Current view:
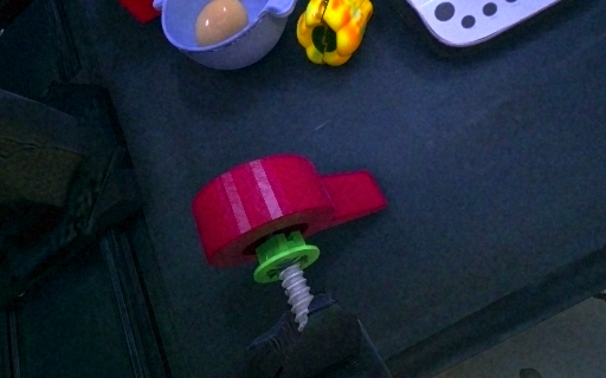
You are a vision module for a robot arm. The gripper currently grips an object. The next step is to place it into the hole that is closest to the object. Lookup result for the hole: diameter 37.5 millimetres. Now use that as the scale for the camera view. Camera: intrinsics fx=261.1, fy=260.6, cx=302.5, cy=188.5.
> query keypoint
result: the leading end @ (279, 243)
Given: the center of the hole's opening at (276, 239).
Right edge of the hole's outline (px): (309, 225)
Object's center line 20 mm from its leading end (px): (293, 280)
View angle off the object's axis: 68.4°
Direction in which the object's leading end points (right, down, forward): [-0.39, -0.77, 0.50]
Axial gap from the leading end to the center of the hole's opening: 3 mm
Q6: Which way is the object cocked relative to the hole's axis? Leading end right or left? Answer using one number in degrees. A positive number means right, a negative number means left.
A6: 0.7
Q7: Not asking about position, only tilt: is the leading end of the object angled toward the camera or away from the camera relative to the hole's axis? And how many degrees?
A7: 10.2° away
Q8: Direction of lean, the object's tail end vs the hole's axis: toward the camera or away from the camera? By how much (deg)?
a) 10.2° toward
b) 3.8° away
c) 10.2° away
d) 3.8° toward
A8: a
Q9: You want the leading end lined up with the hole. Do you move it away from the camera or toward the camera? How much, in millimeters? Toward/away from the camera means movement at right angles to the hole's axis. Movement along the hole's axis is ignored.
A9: Unclear from this view: somewhere between 6 mm toward and 6 mm away. A closer look or another angle would help.
